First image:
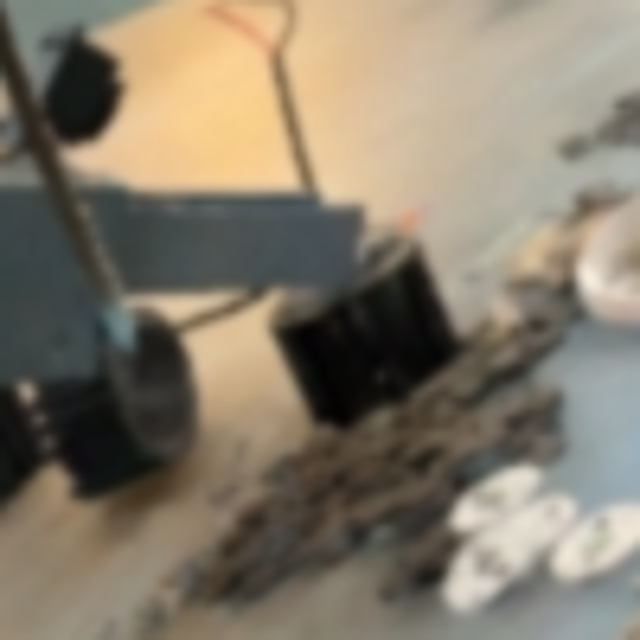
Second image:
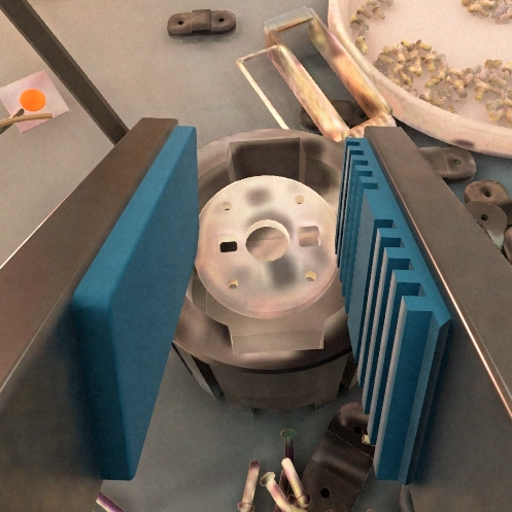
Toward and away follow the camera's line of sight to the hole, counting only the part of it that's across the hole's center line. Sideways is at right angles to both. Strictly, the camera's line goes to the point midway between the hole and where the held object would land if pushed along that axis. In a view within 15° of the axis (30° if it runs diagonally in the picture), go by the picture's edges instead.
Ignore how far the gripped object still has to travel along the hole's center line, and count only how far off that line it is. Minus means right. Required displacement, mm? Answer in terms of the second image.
-0.8 mm

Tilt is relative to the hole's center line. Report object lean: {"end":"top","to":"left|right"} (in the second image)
{"end":"top","to":"right"}

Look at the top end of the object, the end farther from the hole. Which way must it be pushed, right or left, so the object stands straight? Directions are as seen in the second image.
Left

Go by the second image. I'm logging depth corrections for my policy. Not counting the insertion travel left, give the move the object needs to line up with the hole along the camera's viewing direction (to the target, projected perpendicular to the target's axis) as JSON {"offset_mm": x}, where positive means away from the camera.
{"offset_mm": 4.0}

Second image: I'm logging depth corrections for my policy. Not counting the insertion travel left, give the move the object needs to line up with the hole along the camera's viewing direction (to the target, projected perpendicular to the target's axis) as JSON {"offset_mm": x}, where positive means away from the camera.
{"offset_mm": 4.0}

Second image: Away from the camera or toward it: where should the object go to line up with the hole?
Away from it

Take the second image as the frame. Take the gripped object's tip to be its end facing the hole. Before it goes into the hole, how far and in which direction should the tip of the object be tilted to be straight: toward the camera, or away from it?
6° toward the camera

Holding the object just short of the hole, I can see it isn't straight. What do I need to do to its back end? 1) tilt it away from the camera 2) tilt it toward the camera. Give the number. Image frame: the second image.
1

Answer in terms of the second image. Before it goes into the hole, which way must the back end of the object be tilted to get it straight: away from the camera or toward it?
The back end must be tilted 6° away from the camera.
